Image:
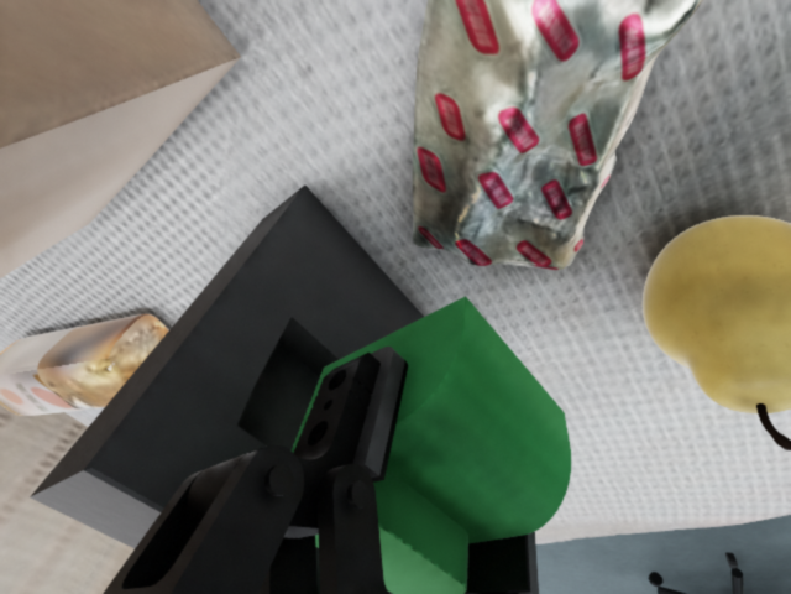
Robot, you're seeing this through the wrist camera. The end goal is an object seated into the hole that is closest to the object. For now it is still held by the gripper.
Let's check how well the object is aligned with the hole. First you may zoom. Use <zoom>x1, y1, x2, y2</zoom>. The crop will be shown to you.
<zoom>100, 104, 590, 594</zoom>
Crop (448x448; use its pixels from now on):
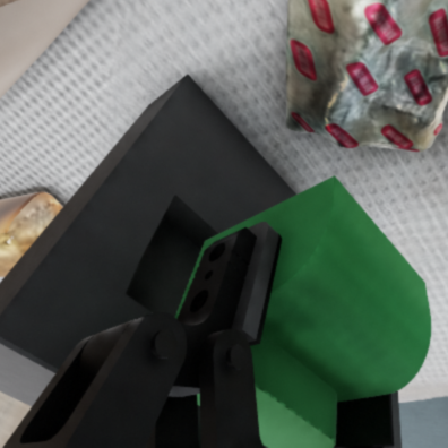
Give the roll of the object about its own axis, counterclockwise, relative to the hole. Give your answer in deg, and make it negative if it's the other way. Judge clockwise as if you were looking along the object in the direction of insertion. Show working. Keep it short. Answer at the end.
Across its leading end, its midline runs from (221, 419) to (253, 284)
Matched to the hole, that would run from (221, 420) to (253, 284)
So it's rolled about 0°
Final answer: 0
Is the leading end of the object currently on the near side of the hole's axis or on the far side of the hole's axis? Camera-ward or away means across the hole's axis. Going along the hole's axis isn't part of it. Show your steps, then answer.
Leading end at (239, 342), hole at (204, 279)
Gap along the axis ≈ 20.7 mm
Pushed straight in, it lands at (202, 352)
Its miss has a component of 20.2 px to the near side
Scale that way ≈ 1.71 px/mm
Offset = 20.2 / 1.71 = 11.8 mm
Final answer: Near side
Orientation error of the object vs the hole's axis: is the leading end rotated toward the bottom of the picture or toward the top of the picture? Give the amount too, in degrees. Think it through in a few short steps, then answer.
Leading end at (239, 342)
50 mm back along its center line: (352, 309)
If it were straight, that would be at (353, 311)
The difference has a component of 2.8 px toward the top of the picture
At about 3.35 px/mm, that's 2.8 / 3.35 = 0.8 mm
Its back end leans asin(0.8 / 50) = 1° that way, so its leading end points toward the bottom of the picture
Final answer: 1° down
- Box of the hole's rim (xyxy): [123, 194, 259, 372]
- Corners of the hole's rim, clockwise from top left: (175, 194), (259, 270), (236, 372), (123, 292)
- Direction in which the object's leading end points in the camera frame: [-0.76, 0.42, 0.50]
